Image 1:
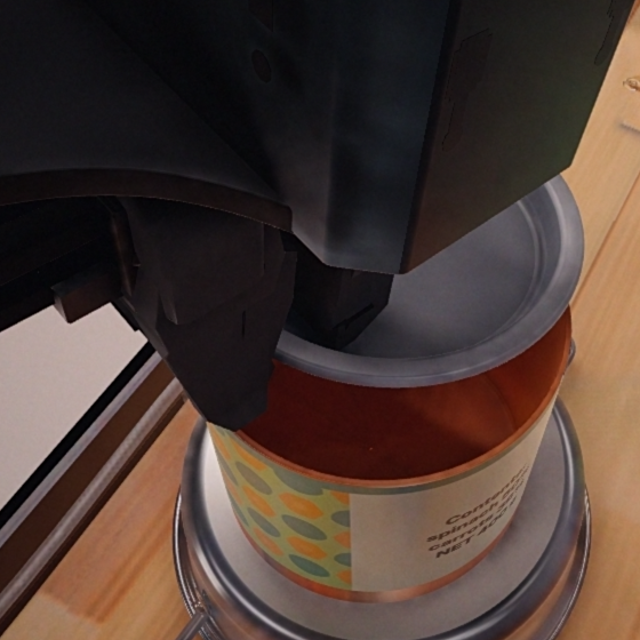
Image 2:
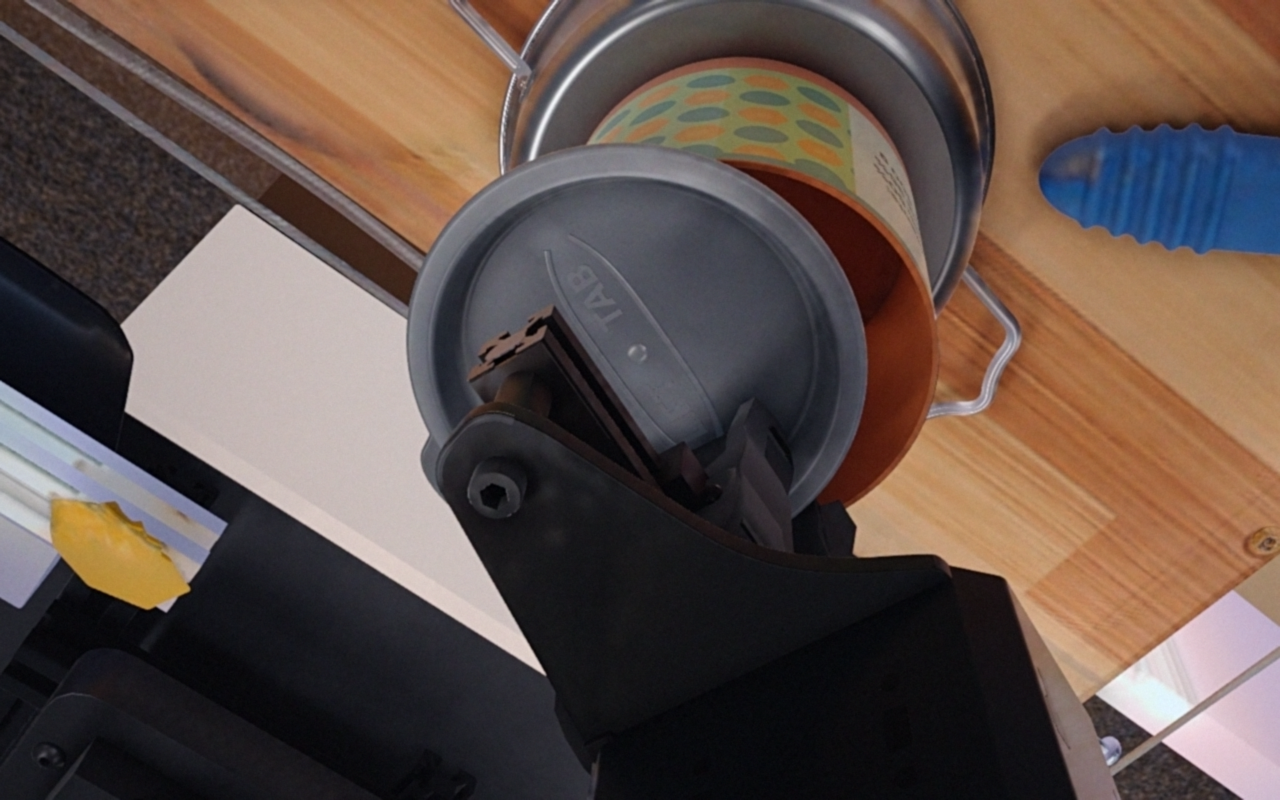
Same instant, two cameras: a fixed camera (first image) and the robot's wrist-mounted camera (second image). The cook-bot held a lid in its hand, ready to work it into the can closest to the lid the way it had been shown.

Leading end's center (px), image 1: [389, 241]
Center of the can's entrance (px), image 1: [384, 307]
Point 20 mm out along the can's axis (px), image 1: [387, 231]
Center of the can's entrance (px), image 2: [721, 364]
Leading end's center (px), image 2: [638, 352]
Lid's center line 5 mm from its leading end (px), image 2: [633, 367]
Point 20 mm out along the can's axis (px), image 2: [716, 434]
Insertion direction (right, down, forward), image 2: [0.09, -0.49, 0.87]
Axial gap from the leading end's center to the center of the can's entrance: 2 mm
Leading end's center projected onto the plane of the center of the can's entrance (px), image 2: [639, 345]
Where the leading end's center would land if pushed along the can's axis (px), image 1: [389, 249]

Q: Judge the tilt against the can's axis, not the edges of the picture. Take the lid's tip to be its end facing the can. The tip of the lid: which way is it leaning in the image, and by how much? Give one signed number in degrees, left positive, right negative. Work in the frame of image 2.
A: -3°

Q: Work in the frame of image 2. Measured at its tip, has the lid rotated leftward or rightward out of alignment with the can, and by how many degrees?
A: Rightward, 3°

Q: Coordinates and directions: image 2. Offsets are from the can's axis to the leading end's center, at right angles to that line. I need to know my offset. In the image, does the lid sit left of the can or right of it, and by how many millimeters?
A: Left of it, 12 mm

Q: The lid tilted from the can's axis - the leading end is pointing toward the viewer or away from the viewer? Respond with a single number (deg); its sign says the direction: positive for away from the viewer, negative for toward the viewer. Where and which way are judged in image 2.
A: +2

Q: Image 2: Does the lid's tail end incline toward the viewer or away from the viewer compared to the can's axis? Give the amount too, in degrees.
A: 2° toward

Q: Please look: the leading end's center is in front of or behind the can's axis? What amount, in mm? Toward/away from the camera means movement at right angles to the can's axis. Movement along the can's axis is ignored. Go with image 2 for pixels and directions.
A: 1 mm in front
